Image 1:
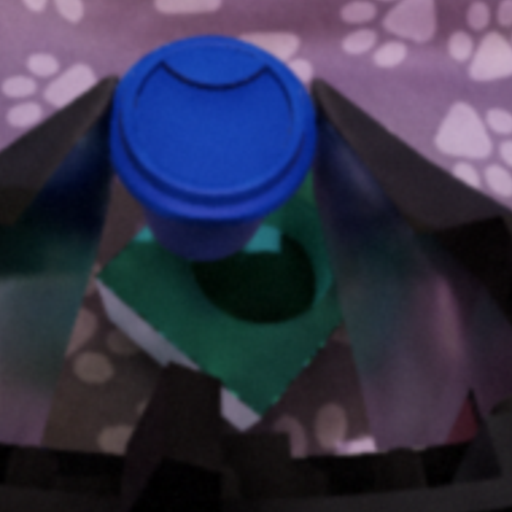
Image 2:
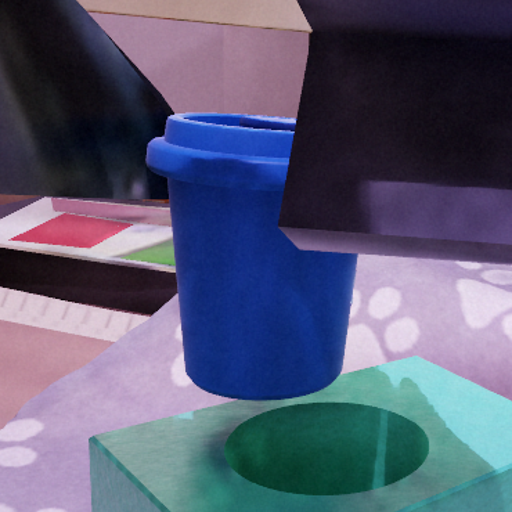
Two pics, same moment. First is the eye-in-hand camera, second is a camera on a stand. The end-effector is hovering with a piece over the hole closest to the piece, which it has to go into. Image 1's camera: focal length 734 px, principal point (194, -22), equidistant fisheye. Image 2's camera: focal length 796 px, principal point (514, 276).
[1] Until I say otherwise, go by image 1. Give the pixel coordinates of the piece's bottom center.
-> (203, 206)
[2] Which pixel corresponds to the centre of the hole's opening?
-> (263, 252)
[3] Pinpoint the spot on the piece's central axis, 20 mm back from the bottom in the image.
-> (207, 169)
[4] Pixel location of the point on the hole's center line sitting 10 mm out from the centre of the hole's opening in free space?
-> (268, 238)
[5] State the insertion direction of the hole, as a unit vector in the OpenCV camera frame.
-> [-0.03, 0.63, 0.78]
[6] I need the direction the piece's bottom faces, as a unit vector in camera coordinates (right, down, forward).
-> [-0.03, 0.64, 0.77]
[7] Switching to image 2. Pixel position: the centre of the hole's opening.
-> (329, 442)
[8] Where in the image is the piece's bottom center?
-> (265, 373)
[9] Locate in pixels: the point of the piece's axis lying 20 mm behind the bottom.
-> (268, 266)
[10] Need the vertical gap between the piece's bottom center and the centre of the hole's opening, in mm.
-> 7.9
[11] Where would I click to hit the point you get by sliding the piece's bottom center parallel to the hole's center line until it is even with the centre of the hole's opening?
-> (265, 413)
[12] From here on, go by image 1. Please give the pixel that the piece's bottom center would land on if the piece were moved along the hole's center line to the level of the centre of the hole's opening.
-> (201, 218)
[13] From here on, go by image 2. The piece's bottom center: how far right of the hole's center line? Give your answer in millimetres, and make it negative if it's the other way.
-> -11.2
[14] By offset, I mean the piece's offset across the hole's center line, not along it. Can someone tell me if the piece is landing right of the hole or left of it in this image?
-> It's landing left of it.
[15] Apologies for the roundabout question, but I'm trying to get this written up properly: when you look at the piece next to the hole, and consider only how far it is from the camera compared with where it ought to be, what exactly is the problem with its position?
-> It's too far from the camera
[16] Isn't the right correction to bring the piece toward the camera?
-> Yes
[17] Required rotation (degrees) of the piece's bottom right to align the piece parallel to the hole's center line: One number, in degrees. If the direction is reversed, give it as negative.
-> 0.4
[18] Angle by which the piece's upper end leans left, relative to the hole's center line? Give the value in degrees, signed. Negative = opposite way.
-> -0.4
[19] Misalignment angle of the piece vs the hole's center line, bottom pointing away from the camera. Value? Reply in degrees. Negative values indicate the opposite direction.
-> -0.8
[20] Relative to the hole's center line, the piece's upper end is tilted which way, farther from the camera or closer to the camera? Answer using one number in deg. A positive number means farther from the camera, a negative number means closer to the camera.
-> 0.8
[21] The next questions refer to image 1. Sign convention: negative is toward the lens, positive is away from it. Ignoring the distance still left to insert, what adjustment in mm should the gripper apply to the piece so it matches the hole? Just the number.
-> -5.0
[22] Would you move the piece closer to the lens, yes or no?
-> Yes
